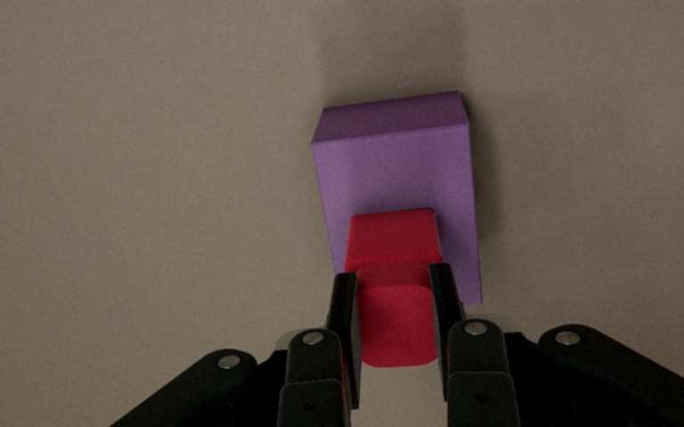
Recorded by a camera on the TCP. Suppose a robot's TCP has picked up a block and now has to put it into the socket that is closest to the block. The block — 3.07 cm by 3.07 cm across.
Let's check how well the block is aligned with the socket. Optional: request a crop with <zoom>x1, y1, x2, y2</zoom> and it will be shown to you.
<zoom>240, 137, 530, 427</zoom>
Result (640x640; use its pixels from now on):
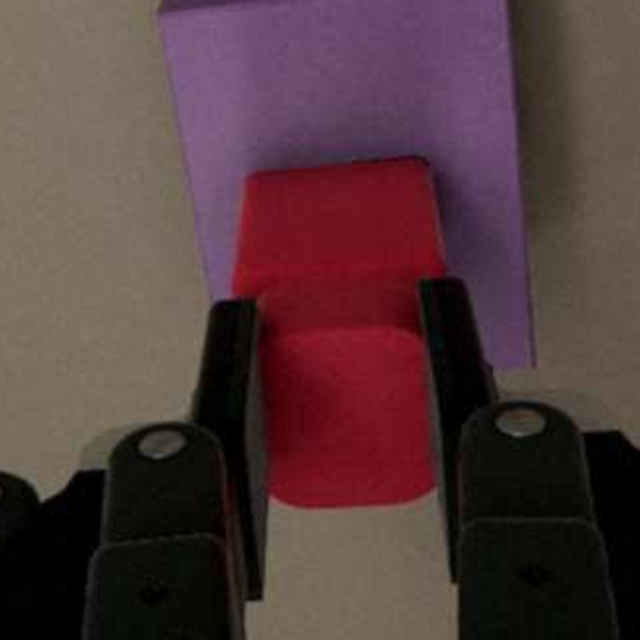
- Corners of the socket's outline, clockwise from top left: [239, 174], [430, 153], [447, 317], [266, 334]
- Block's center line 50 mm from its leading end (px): [346, 401]
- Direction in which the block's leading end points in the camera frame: [0.07, -0.35, 0.94]
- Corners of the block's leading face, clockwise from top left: [240, 170], [430, 156], [440, 327], [259, 338]
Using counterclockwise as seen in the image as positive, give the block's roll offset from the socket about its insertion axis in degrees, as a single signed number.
-2
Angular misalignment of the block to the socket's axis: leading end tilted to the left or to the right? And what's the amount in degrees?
Left, 1°
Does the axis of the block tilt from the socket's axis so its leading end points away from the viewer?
Yes
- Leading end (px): [342, 250]
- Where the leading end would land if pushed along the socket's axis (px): [342, 239]
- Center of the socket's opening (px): [345, 247]
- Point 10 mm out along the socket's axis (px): [345, 277]
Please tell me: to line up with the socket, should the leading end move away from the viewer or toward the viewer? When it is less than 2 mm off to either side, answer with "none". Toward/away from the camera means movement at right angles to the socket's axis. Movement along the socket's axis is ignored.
none
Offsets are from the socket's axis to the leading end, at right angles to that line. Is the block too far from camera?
No
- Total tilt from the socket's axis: 5°
